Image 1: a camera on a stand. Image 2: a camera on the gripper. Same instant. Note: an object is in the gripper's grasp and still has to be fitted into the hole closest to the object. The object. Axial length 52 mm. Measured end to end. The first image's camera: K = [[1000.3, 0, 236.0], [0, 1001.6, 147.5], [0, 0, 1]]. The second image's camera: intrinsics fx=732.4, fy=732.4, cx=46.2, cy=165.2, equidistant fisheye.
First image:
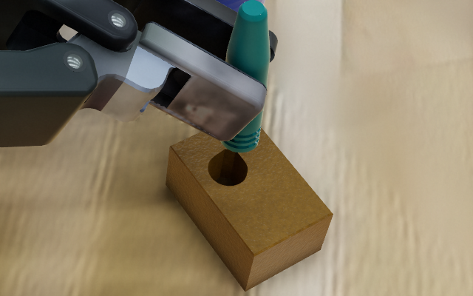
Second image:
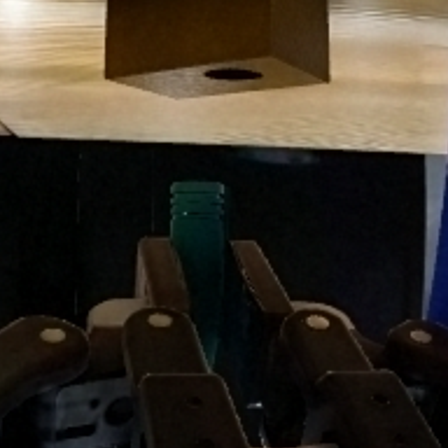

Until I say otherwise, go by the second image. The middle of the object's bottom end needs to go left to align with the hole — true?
no

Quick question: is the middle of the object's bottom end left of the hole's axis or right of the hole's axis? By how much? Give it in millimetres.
left, 7.4 mm

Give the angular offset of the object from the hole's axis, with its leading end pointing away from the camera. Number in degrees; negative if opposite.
3
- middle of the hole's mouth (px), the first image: x=228, y=167
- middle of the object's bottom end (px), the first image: x=240, y=135
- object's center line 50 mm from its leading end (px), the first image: x=253, y=12
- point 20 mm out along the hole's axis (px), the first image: x=235, y=128
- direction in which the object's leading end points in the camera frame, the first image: [-0.06, 0.61, 0.79]
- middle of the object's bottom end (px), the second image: x=200, y=184
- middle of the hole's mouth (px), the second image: x=234, y=74
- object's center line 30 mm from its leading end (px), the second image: x=195, y=314
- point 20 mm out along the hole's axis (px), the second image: x=232, y=159
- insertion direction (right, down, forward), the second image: [0.05, -0.99, 0.09]
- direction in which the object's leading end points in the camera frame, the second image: [0.05, -0.99, 0.15]
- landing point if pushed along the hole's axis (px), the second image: x=202, y=74
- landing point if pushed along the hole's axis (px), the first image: x=229, y=186

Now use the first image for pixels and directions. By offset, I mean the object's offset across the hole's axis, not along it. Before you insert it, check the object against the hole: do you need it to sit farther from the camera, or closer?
Farther

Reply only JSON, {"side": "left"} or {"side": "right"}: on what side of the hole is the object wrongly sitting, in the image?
{"side": "right"}

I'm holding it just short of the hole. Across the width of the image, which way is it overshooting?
To the right.
